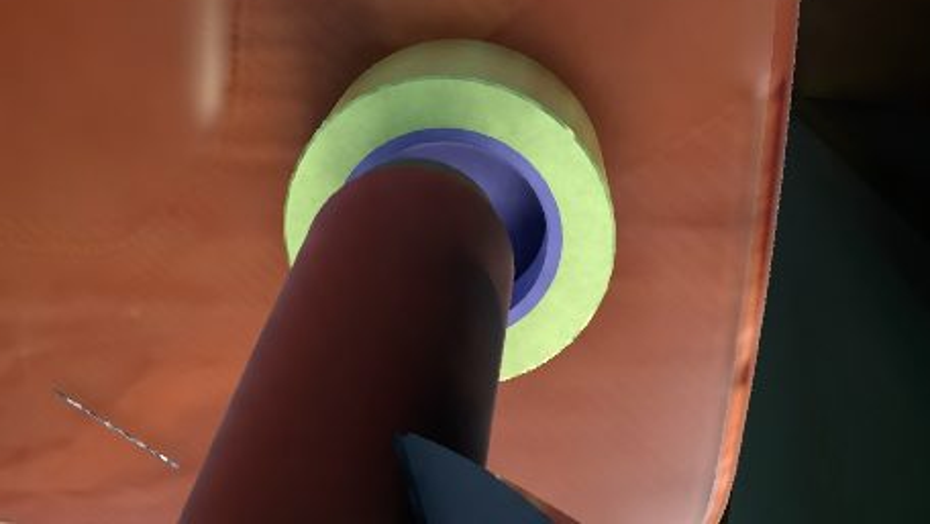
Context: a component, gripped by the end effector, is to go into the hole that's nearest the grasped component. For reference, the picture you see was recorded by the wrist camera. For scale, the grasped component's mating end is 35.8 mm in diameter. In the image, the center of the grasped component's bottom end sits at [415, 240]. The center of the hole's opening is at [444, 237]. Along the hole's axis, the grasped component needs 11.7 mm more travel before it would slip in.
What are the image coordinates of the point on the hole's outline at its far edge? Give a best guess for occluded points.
[421, 326]

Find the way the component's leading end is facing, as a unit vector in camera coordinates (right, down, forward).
[0.17, -0.21, 0.96]

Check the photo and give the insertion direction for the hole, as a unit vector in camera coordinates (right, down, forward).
[0.17, -0.24, 0.96]

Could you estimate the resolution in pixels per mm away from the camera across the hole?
4.8

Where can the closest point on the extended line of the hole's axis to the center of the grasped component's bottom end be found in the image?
[439, 261]

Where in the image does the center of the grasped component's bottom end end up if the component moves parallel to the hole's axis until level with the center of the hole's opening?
[422, 217]

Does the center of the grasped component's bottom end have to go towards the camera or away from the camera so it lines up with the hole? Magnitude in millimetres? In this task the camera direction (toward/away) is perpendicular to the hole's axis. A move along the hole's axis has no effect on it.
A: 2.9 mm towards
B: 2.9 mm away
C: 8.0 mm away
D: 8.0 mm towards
B

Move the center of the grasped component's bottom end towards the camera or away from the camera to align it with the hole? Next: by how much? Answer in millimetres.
Away, 2.9 mm

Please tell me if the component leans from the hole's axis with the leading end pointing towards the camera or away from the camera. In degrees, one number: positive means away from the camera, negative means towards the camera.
1

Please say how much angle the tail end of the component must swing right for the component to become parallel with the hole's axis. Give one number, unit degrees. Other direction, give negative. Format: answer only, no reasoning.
0

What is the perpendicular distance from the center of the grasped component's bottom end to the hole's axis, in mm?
5.9 mm
